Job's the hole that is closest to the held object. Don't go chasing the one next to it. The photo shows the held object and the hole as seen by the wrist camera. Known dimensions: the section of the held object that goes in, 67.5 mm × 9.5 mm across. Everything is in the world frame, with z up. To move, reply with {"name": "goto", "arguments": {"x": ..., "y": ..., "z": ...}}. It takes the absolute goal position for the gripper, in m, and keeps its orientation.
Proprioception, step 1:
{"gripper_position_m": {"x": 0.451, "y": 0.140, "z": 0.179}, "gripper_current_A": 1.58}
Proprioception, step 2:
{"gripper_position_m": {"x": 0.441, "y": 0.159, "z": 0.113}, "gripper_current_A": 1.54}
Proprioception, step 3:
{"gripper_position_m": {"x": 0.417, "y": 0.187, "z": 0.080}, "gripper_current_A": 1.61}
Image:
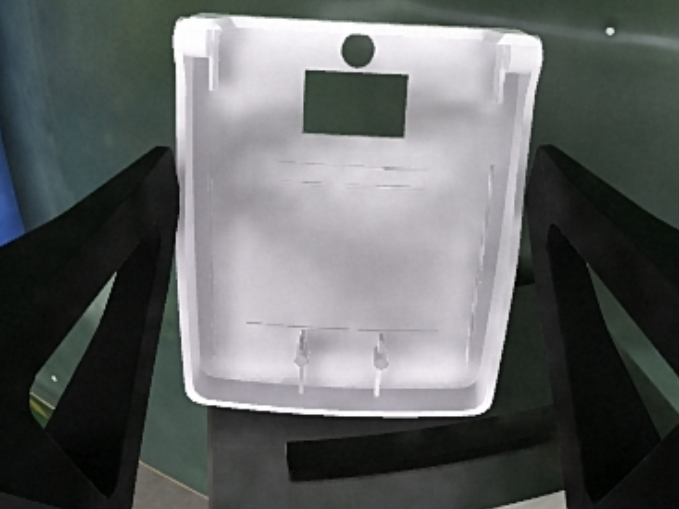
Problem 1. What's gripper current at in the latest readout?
1.61 A
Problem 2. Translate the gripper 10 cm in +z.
{"name": "goto", "arguments": {"x": 0.417, "y": 0.187, "z": 0.180}}
